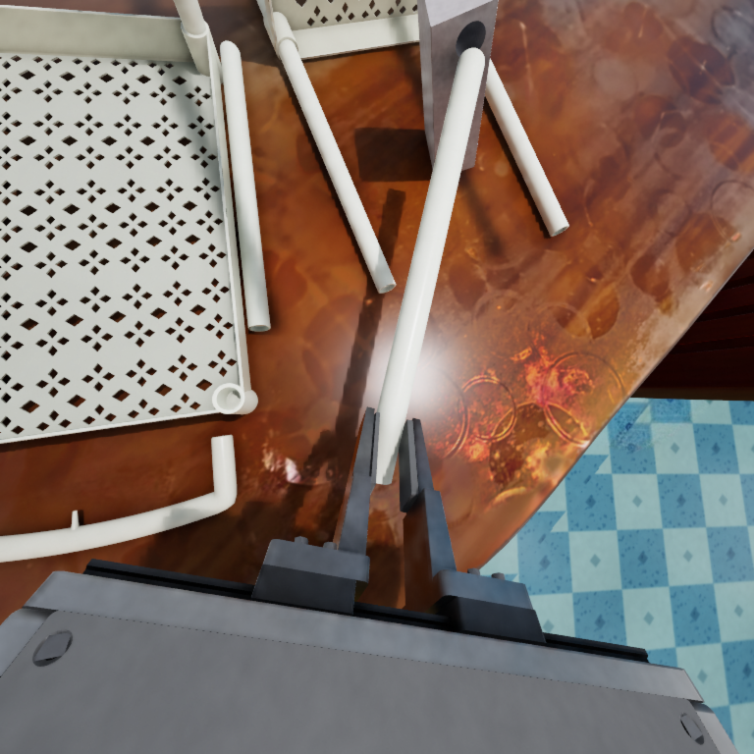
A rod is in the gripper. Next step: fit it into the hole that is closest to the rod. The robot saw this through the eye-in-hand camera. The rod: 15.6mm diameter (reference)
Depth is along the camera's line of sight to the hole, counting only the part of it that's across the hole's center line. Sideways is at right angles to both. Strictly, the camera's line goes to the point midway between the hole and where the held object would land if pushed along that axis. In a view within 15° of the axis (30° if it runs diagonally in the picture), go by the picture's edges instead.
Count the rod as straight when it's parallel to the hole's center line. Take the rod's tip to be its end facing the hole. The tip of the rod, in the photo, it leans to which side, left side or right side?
right

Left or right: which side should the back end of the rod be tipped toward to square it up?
Right

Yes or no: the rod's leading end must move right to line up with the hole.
yes

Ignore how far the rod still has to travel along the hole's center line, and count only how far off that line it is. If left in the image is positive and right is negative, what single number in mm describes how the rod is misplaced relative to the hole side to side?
+2.4 mm

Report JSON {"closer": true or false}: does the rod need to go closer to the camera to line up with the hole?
{"closer": true}

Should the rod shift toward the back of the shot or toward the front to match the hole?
Toward the front

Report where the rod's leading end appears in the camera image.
(471, 64)

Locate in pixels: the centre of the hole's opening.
(470, 40)

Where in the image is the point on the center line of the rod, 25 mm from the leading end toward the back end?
(462, 101)

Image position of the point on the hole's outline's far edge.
(473, 55)

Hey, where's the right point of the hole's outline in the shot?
(485, 28)

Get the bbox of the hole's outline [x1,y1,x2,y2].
[455, 21, 485, 58]

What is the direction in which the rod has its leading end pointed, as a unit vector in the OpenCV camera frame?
[0.23, -0.97, 0.09]

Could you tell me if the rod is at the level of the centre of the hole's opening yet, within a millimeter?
no

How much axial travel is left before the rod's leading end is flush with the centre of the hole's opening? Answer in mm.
9.3 mm

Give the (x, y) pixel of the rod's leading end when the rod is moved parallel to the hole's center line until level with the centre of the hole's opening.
(468, 50)

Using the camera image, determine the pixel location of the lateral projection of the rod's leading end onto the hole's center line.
(473, 54)
